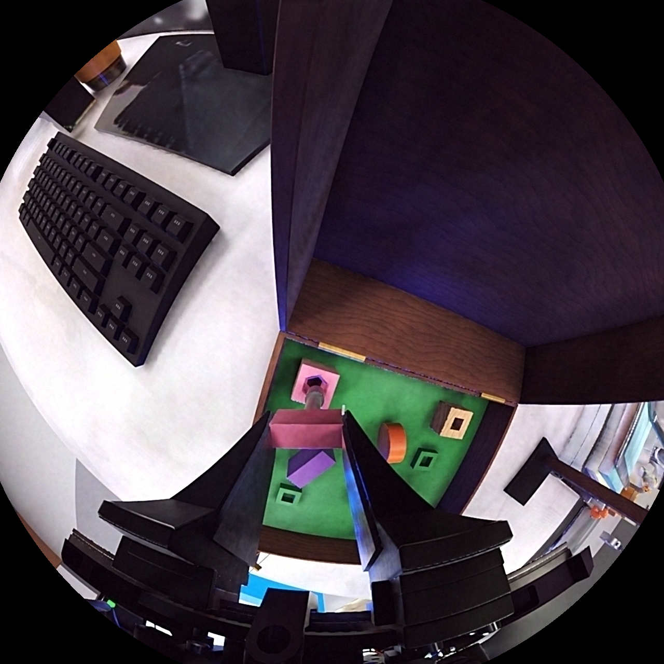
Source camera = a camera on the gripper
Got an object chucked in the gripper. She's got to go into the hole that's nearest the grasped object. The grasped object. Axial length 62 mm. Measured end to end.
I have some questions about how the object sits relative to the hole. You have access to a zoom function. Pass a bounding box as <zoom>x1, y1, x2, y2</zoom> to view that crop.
<zoom>260, 330, 360, 430</zoom>
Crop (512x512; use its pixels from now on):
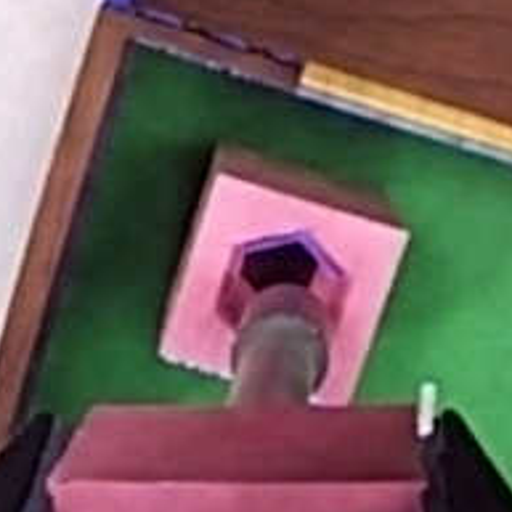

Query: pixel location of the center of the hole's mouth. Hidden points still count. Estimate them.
(283, 296)

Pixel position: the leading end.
(287, 327)

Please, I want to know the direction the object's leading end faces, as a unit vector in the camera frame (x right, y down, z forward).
[0.00, -0.05, 1.00]

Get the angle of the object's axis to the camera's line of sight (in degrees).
17

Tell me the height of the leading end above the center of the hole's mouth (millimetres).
7.4

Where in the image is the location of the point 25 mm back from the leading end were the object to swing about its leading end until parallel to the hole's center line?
(297, 397)

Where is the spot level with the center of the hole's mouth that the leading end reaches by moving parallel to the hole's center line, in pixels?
(284, 309)

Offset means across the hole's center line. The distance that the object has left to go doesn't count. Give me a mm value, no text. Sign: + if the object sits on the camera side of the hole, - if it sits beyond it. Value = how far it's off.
-1.9

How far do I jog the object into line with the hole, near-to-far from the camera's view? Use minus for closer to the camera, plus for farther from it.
-1.9 mm

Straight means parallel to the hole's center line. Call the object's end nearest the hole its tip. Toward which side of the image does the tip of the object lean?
Right

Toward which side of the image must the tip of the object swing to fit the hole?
Left

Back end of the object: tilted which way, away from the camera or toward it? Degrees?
Toward the camera, 2°
